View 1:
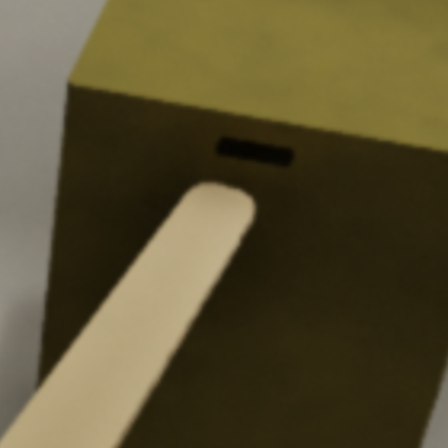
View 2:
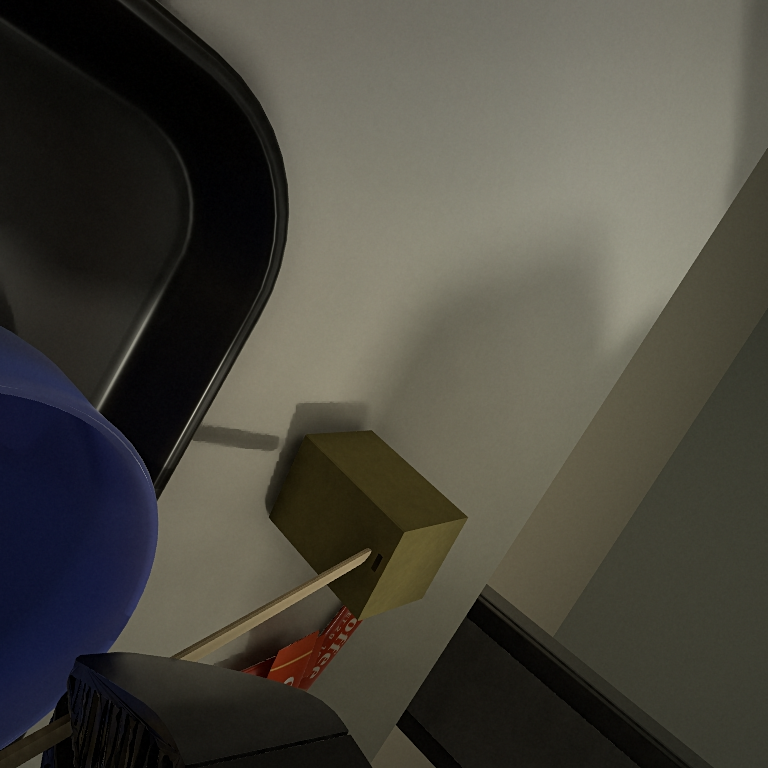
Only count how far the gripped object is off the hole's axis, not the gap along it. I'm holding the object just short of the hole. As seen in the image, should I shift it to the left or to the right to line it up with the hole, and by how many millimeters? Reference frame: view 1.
To the right, 1.2 mm
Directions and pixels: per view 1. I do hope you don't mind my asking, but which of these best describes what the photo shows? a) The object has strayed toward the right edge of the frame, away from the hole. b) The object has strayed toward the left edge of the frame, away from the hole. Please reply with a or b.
b
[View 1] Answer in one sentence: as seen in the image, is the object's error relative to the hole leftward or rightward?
Its error is leftward.
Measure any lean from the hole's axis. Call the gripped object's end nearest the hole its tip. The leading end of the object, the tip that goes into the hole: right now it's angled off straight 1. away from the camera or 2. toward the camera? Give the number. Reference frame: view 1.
1
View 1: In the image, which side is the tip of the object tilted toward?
Right
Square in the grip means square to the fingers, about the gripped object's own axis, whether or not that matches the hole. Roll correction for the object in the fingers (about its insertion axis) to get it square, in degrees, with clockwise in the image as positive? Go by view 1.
-9°
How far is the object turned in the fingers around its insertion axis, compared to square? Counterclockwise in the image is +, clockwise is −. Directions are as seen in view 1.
-9°
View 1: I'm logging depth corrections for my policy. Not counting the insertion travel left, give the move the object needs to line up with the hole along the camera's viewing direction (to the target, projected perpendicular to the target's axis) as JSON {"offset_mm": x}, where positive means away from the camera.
{"offset_mm": -3.4}
